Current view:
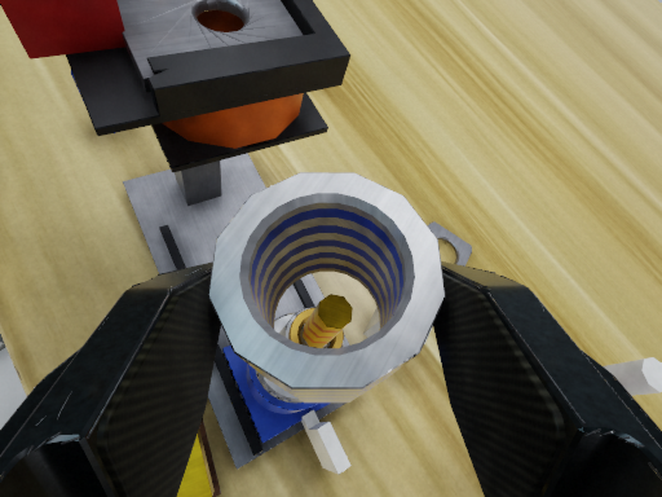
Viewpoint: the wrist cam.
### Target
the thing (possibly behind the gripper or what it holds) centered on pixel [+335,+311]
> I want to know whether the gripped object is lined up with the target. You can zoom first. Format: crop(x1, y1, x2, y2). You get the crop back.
crop(200, 220, 420, 440)
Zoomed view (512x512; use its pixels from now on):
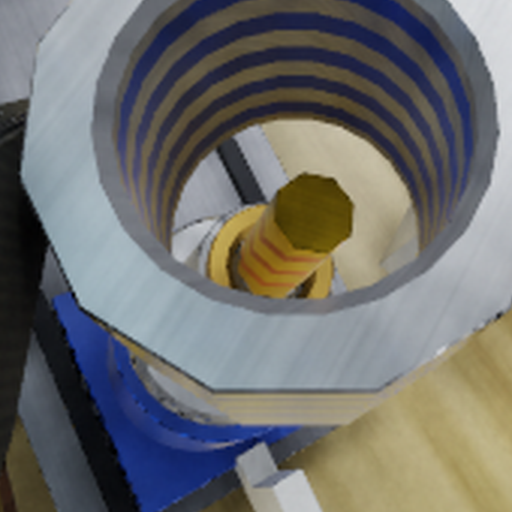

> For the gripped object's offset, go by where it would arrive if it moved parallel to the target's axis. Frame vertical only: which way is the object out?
Toward the bottom

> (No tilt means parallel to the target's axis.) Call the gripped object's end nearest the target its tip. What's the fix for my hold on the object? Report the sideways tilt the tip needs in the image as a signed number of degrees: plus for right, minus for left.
-12.6°

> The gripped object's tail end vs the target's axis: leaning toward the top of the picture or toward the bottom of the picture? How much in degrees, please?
Down, 0.9 degrees

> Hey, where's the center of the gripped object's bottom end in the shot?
[295, 236]

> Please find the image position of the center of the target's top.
[315, 212]

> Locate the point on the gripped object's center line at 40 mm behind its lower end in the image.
[295, 124]

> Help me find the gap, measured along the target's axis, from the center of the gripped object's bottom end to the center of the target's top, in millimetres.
6.7 mm

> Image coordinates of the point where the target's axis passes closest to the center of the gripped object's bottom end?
[327, 198]

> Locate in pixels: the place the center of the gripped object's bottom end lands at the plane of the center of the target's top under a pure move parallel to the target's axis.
[284, 248]
